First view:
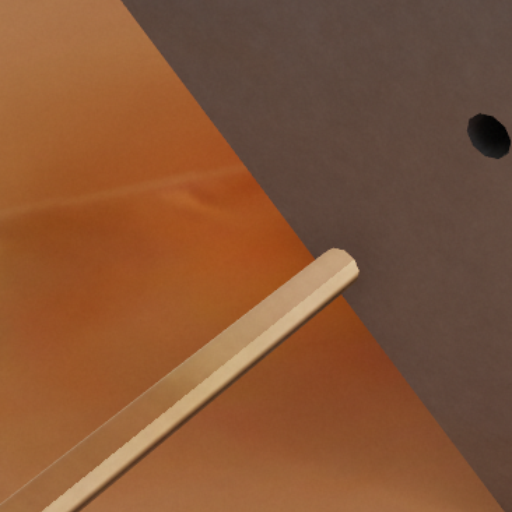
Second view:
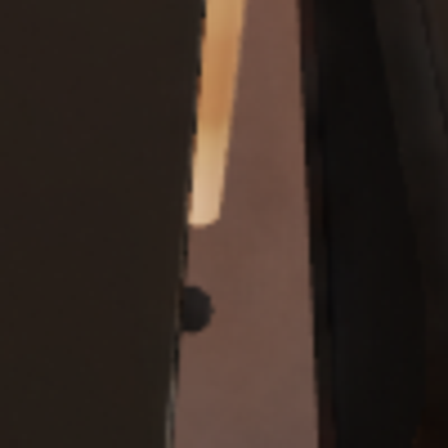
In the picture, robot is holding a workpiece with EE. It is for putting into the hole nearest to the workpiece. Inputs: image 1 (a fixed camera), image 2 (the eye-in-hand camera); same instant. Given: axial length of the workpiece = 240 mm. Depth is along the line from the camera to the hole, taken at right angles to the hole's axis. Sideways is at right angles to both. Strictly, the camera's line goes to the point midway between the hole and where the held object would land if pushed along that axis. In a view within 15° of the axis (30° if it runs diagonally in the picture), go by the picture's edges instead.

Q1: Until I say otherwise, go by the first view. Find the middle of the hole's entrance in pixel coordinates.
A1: [488, 136]
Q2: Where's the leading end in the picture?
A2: [340, 266]
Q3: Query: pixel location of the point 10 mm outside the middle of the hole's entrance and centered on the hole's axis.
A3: [432, 184]
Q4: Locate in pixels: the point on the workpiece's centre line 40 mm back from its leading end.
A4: [43, 505]
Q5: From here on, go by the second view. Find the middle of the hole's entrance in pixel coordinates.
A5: [188, 309]
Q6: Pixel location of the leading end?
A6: [201, 205]
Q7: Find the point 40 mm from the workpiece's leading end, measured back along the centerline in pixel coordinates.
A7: [215, 29]
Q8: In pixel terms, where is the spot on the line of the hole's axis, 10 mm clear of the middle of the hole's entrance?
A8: [192, 270]
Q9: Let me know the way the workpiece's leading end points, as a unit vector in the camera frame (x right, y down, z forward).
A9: [0.01, 0.56, 0.83]
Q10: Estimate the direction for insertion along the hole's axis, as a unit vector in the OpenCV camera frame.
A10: [-0.01, 0.61, 0.79]
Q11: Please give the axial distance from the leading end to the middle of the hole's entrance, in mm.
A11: 25.0 mm
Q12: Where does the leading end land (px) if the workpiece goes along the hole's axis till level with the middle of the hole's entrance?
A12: [188, 305]
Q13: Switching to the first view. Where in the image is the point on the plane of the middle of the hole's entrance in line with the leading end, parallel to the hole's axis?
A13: [488, 139]
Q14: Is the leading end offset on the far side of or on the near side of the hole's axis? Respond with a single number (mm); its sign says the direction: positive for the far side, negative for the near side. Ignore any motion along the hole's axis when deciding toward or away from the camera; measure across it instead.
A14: +0.3
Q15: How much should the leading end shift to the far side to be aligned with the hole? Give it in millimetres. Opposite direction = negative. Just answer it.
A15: -0.3
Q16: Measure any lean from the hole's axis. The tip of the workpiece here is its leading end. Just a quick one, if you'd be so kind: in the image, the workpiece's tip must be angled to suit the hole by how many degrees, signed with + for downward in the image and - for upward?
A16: -1.6°
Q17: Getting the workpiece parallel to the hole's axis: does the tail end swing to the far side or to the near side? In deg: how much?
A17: far side, 3.0°
